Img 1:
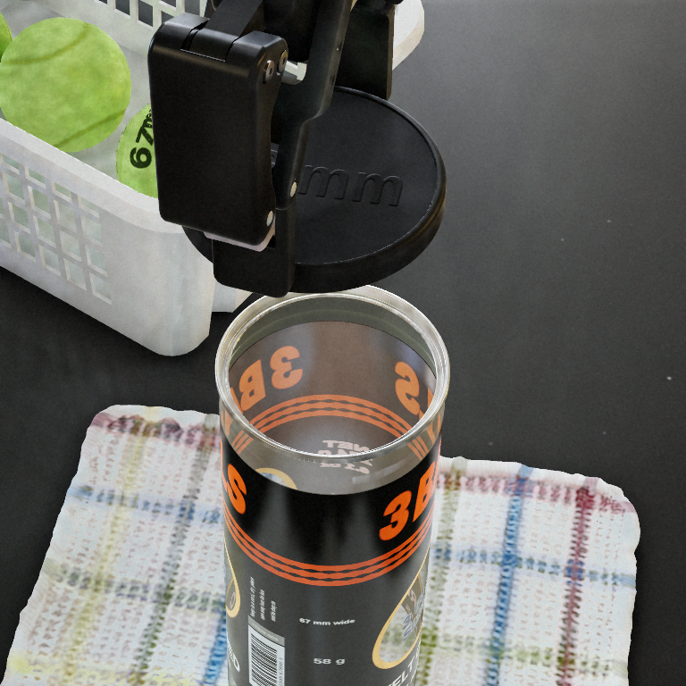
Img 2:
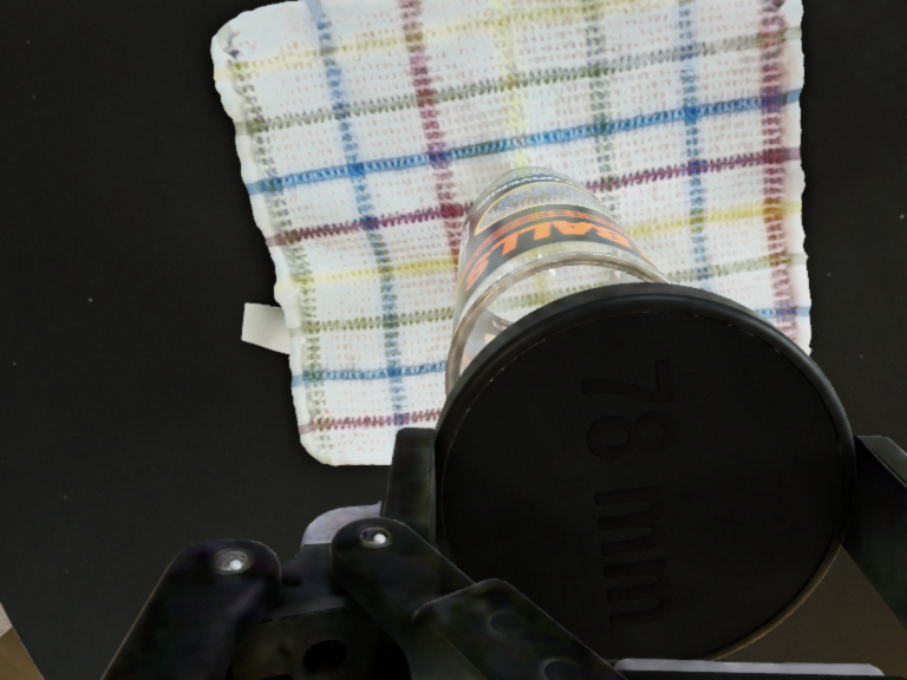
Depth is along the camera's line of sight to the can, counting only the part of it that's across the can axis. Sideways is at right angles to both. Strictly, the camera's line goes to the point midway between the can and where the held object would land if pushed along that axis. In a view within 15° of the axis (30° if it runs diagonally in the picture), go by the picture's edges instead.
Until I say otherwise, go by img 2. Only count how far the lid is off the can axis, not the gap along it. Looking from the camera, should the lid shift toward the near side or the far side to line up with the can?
Far side

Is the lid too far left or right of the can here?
right

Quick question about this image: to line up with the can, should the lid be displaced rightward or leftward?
It should be displaced leftward.

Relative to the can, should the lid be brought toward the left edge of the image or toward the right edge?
It should be brought toward the left edge.
